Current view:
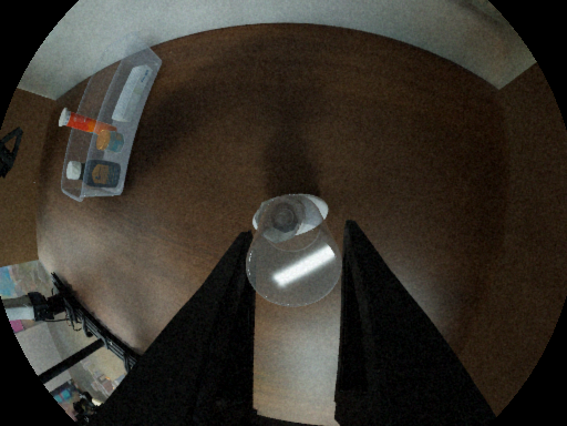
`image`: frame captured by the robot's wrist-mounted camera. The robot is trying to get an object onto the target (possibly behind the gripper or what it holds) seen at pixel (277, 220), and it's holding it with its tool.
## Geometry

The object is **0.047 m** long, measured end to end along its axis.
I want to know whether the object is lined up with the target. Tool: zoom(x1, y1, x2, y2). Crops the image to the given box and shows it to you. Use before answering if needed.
zoom(230, 160, 360, 290)
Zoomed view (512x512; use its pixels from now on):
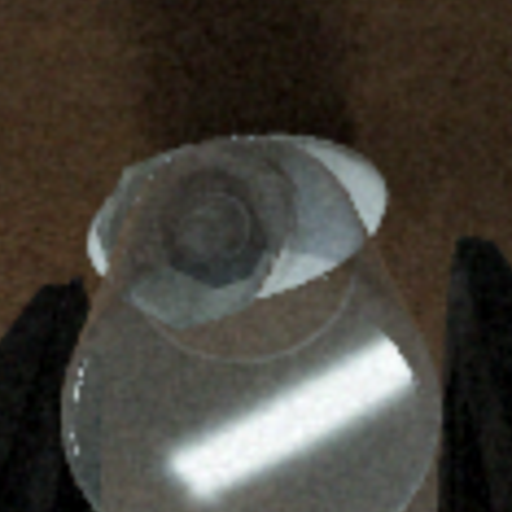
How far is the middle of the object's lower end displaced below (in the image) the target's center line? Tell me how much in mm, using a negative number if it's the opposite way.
1.6
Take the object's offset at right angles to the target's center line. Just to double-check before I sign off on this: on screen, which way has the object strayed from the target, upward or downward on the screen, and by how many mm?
Downward, 1.6 mm
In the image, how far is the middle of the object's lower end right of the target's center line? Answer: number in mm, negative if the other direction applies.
8.8
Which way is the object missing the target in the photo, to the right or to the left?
It's missing it to the right.
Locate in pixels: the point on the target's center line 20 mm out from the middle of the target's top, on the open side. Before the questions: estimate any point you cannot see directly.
(152, 249)
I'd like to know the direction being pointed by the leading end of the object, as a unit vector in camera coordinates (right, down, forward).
[0.02, -0.25, 0.97]
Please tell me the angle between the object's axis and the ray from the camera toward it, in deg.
18 degrees
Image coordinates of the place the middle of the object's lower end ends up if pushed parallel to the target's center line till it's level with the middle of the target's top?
(248, 250)
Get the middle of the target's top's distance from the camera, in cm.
11.2 cm
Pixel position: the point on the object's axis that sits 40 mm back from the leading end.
(249, 400)
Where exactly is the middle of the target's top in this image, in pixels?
(185, 237)
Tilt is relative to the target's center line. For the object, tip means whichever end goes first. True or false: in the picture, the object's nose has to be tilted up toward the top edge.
False
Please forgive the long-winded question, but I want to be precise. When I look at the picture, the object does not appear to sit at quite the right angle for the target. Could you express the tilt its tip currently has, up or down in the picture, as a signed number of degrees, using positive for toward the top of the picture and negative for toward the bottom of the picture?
+13°
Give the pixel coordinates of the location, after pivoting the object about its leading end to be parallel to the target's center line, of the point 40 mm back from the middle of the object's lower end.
(184, 297)
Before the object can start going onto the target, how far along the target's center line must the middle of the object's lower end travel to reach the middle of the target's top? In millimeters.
Hard to tell when looking along the axis: probably 3 to 16 mm. A look from the side would settle it.
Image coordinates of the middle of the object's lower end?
(242, 254)
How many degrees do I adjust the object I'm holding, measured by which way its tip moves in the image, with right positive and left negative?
7°
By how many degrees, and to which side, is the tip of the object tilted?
7° to the left
